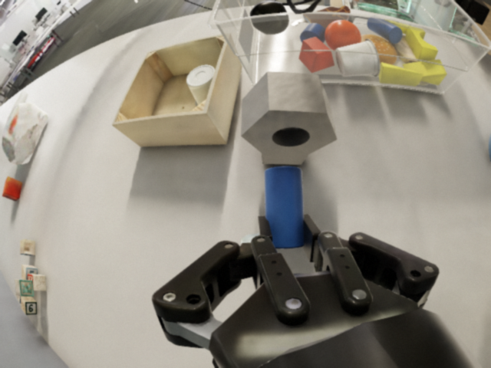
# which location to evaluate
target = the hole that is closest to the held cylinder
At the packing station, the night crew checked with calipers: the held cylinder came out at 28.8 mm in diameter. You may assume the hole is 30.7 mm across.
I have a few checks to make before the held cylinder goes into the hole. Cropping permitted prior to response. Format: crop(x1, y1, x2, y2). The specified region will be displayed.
crop(220, 110, 430, 320)
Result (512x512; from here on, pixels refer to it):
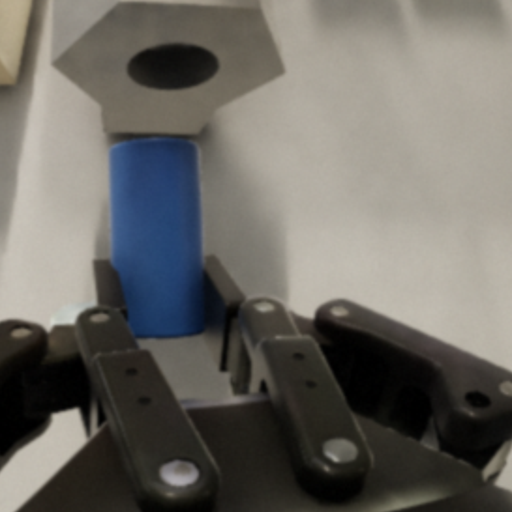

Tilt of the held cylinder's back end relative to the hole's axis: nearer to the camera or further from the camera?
Further

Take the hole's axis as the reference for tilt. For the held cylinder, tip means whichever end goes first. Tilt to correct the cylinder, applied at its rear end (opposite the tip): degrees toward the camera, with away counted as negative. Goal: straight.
8.8°

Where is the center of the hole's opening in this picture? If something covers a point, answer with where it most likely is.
(172, 68)

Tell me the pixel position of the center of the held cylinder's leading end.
(153, 147)

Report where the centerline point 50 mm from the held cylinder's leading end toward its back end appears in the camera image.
(158, 308)

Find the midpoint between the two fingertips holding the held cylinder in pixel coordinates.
(152, 286)

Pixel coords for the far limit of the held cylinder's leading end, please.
(155, 157)

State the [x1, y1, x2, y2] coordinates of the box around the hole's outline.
[126, 43, 218, 89]

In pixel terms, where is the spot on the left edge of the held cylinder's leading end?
(108, 150)

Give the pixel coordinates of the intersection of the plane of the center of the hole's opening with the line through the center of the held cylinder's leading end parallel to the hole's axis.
(149, 72)

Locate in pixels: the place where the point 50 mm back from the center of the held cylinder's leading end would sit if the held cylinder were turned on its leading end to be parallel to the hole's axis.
(157, 308)
